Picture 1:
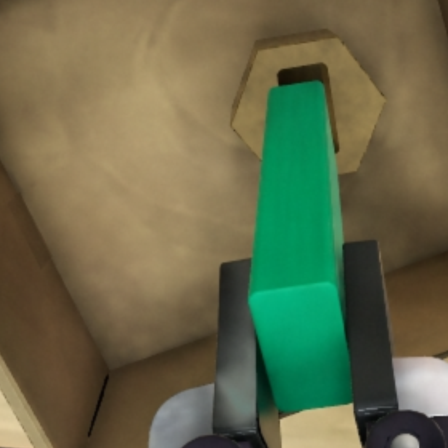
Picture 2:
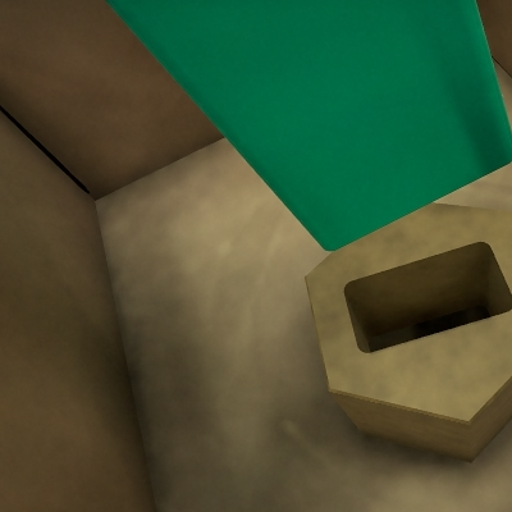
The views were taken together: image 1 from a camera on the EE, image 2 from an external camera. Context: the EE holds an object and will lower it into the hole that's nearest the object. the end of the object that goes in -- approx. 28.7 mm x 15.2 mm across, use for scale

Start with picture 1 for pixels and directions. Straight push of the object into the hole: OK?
Not yet. Tilt the object's tail end 4.1° right and 13.7° toward the top of the picture, pivoting on its leading end. Move the object 3.9 mm right. Then slide it straight in.
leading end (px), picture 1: (303, 131)
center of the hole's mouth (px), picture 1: (308, 112)
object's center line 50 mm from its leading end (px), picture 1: (304, 229)
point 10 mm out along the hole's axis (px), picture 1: (311, 118)
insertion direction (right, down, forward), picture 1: [-0.11, -0.32, 0.94]
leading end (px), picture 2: (403, 174)
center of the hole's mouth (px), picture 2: (425, 295)
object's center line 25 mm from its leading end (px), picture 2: (317, 16)
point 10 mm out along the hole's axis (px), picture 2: (420, 268)
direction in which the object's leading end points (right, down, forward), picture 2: [0.44, 0.46, 0.77]
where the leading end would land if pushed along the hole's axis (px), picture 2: (422, 278)
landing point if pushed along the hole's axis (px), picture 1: (296, 113)
